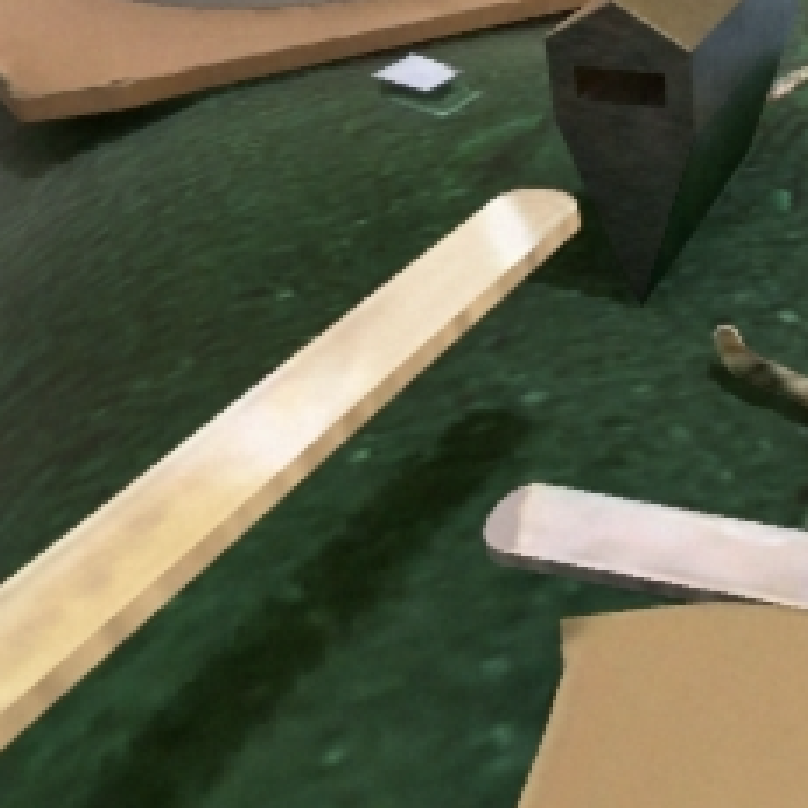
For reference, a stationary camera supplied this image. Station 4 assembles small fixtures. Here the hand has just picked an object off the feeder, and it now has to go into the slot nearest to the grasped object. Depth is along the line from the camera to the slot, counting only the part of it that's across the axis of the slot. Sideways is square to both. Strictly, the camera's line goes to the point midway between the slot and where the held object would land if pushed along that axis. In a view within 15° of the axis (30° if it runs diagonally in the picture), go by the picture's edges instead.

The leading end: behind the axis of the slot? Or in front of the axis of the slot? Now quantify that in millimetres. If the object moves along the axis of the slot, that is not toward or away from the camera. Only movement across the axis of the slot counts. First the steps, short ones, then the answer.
Leading end at [553, 199], slot at [620, 87]
Gap along the axis ≈ 30.6 mm
Pushed straight in, it lands at [661, 87]
Its miss has a component of 29.4 px toward the viewer
Scale that way ≈ 7.08 px/mm
Offset = 29.4 / 7.08 = 4.2 mm
=> 4.2 mm in front

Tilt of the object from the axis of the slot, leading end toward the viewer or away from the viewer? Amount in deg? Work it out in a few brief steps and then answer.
If it were straight, the object would be seen about 38° from end-on
It's seen about 46° from end-on
Its back end leans 46 - 38 = 8° away from the viewer, so its leading end points toward the viewer
=> 8° toward
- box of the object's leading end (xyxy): [519, 184, 588, 213]
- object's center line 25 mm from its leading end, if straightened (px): [422, 335]
